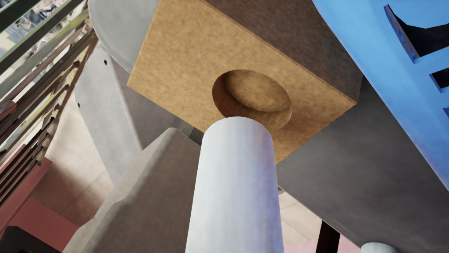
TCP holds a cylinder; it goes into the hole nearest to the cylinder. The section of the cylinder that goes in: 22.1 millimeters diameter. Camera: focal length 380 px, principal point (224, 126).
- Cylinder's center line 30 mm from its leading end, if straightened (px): (201, 228)
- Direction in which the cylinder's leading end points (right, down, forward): [0.04, -0.58, 0.81]
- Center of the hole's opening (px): (250, 102)
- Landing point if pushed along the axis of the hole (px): (253, 107)
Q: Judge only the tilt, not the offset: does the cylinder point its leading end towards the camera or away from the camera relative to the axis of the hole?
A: Away
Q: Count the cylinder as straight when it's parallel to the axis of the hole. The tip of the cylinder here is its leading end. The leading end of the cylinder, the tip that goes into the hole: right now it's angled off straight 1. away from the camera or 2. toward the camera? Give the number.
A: 1
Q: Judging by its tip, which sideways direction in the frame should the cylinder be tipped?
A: Right
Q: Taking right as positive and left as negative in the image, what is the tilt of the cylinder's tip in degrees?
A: -13°
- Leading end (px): (237, 144)
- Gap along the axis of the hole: 17.2 mm
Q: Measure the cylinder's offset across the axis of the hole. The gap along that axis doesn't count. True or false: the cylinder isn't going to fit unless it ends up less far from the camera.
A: True
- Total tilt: 22°
